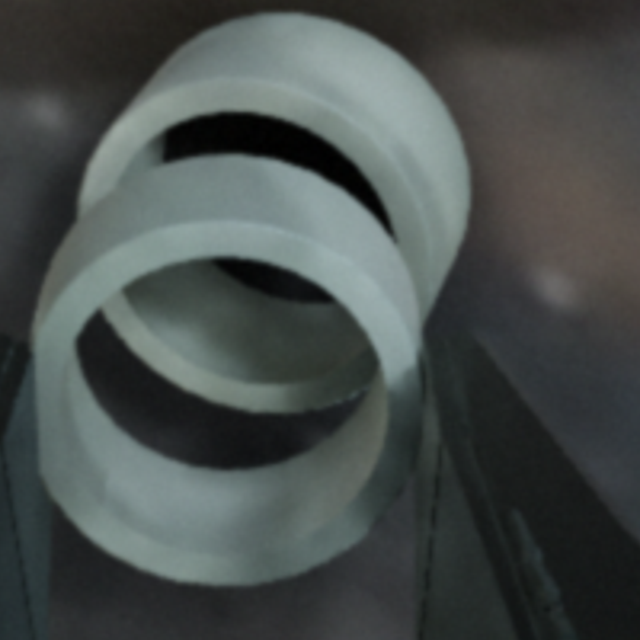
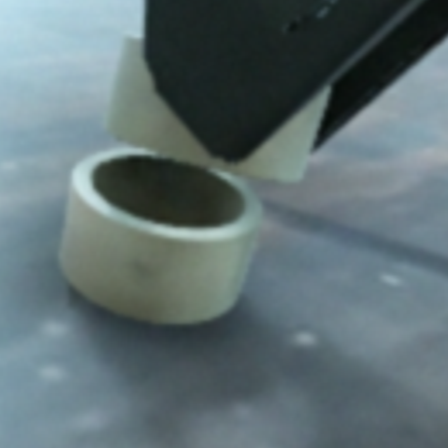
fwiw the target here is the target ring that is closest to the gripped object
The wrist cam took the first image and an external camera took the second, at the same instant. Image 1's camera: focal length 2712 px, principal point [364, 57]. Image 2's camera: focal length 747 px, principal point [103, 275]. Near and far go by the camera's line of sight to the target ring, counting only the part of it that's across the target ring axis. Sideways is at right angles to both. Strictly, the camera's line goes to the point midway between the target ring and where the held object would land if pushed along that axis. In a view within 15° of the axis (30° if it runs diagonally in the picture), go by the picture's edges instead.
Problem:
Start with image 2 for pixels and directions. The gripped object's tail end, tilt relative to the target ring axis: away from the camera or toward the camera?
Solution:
Away
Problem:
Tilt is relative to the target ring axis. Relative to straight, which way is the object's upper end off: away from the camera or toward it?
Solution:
Its upper end is off away from the camera.
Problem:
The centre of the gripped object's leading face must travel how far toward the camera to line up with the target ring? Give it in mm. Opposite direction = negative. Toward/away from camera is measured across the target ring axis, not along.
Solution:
-1
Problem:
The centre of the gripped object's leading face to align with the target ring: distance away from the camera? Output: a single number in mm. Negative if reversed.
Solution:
1
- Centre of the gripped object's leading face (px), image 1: [229, 331]
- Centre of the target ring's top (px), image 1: [251, 251]
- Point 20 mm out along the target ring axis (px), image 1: [141, 422]
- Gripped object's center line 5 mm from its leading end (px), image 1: [226, 369]
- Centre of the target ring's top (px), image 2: [168, 189]
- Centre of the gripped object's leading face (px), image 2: [200, 153]
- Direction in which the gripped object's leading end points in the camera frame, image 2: [-0.24, 0.92, 0.30]
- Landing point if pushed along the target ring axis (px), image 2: [189, 196]
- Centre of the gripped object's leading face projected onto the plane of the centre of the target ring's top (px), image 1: [254, 290]
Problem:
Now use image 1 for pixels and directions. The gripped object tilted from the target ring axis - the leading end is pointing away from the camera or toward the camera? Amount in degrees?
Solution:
Away, 10 degrees
